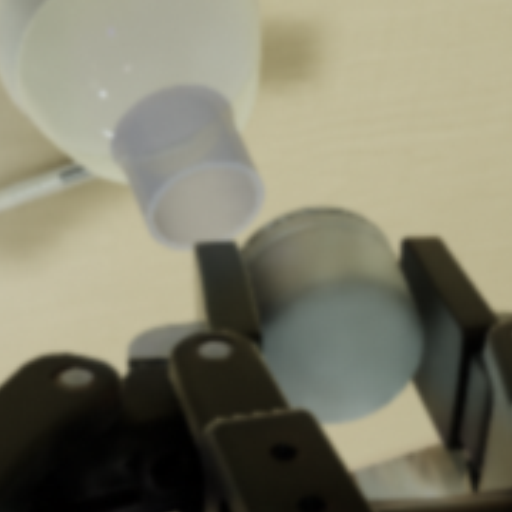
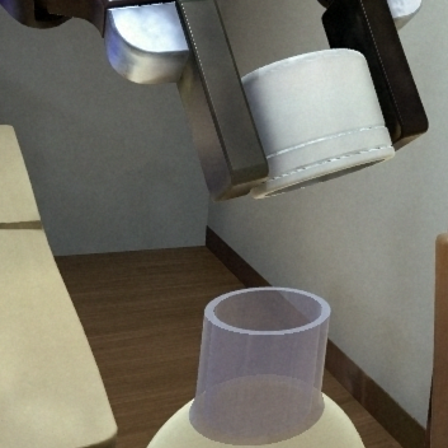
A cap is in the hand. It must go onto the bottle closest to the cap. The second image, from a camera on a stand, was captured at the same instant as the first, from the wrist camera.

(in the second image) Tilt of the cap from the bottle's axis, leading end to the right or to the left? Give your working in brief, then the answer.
Leading end at (326, 177)
20 mm back along its center line: (299, 88)
If it were straight, that would be at (334, 84)
The difference has a component of 34.4 px to the left
At about 4.82 px/mm, that's 34.4 / 4.82 = 7.1 mm
Its rear end leans asin(7.1 / 20) = 21° that way, so its leading end points to the right
Answer: right
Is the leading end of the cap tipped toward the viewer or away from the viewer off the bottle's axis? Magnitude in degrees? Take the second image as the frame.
15° toward
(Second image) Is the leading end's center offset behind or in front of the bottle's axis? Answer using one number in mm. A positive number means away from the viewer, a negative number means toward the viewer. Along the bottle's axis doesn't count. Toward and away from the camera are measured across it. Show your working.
The second image: leading end at (326, 177), bottle at (269, 308)
The first image: leading end at (312, 282), bottle at (206, 207)
Let g be the gap along the axis, d the offset away from the second image's camera, and s the offset to the right in the second image
s ≈ 9.4 mm
In the second image it looks 27.2 mm out along the axis: 0.92 g + 0.38 d - 0.01 s = 27.2
In the first image it looks 20.2 mm out along the axis: 0.75 g - 0.49 d + 0.43 s = 20.2
Solving: g = 26.5 mm, d = 7.6 mm
Answer: 7.6
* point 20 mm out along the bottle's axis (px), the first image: (239, 282)
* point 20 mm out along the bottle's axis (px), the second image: (277, 213)
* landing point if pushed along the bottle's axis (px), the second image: (316, 295)
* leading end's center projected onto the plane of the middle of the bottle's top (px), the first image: (262, 184)
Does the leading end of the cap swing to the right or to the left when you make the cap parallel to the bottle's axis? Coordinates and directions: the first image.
left
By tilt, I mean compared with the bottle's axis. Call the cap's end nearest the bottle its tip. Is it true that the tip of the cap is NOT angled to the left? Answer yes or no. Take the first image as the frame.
yes
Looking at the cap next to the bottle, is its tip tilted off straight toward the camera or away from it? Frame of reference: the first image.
Its tip is tilted off away from the camera.
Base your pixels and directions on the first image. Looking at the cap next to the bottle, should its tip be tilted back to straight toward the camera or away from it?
Its tip should be tilted back toward the camera.
